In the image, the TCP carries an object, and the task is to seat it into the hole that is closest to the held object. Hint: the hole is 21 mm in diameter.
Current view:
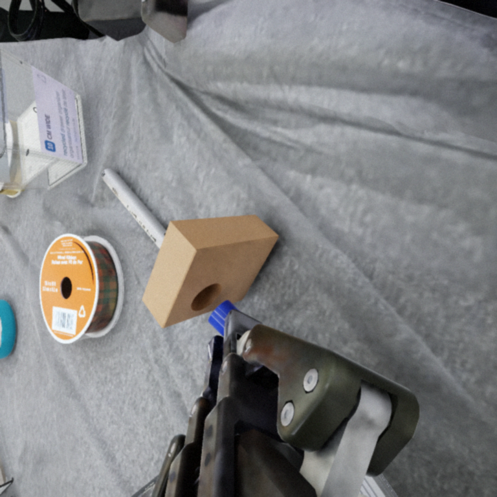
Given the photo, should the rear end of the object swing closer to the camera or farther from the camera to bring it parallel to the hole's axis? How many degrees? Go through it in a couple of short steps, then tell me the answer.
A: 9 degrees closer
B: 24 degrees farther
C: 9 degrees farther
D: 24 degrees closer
If it were straight, the object would be seen about 67° from end-on
It's seen about 76° from end-on
Its rear end leans 76 - 67 = 9° farther from the camera, so its leading end points closer to the camera
Final answer: A

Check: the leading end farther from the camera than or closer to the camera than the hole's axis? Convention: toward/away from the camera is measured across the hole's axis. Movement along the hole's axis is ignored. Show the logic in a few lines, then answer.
Leading end at (218, 310), hole at (206, 297)
Gap along the axis ≈ 7.8 mm
Pushed straight in, it lands at (210, 301)
Its miss has a component of 5.5 px farther from the camera
Scale that way ≈ 0.75 px/mm
Offset = 5.5 / 0.75 = 7.3 mm
Final answer: farther
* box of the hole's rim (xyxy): [191, 283, 221, 310]
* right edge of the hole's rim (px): (221, 285)
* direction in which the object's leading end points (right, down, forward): [-0.73, -0.61, 0.30]
